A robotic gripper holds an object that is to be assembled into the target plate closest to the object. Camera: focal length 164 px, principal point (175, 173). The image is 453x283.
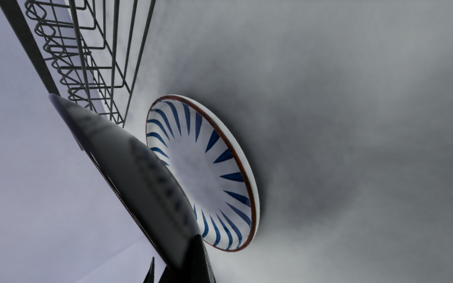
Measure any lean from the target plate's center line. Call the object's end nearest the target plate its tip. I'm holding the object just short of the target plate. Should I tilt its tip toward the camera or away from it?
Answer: Away from the camera.

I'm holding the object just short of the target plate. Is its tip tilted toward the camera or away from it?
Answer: Toward the camera.

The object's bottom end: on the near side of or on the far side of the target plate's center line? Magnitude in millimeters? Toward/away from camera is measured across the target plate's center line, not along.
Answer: Can't tell exactly from this view: probably between 38.0 mm to the near side and 25.0 mm to the near side. A closer look or another angle would help.

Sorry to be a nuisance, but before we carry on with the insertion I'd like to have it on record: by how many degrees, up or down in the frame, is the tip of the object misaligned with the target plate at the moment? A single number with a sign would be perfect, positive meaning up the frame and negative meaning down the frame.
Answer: +8°

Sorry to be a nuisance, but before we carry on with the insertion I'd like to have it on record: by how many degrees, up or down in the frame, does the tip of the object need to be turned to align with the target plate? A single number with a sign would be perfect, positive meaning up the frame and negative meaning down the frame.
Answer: -8°

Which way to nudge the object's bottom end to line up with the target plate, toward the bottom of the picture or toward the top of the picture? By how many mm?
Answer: 7.0 mm down
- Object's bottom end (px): (160, 185)
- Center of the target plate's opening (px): (183, 180)
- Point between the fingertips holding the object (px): (198, 257)
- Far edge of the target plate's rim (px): (163, 190)
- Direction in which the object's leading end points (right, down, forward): [0.77, -0.55, 0.33]
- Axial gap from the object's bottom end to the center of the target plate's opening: 39.6 mm
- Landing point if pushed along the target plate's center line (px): (191, 169)
